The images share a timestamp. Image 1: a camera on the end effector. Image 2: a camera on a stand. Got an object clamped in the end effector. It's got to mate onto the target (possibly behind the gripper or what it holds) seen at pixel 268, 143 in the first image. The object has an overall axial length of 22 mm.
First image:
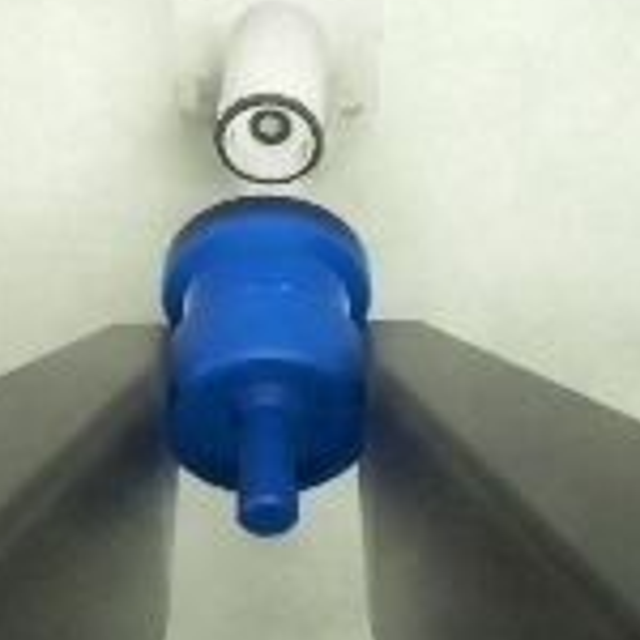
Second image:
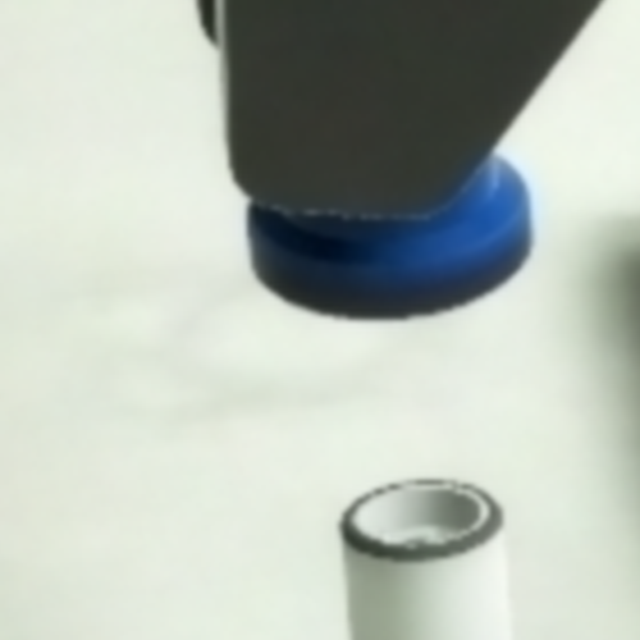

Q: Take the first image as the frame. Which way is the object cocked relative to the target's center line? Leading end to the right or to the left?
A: left
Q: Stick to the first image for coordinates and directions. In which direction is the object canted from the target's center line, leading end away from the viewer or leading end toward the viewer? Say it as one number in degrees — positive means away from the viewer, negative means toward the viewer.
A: -1
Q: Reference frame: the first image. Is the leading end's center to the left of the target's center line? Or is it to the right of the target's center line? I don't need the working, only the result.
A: right
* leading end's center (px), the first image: [266, 272]
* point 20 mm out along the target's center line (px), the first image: [253, 315]
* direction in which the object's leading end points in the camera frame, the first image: [-0.03, -0.68, 0.73]
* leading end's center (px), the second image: [392, 256]
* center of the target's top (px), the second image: [420, 513]
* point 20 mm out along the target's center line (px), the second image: [393, 159]
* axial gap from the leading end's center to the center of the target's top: 15 mm
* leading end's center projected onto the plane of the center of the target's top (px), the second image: [412, 520]
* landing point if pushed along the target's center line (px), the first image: [276, 148]
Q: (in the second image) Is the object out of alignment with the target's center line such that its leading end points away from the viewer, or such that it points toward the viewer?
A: away
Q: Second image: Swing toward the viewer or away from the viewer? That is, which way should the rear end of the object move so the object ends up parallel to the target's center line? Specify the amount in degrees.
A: 3° away
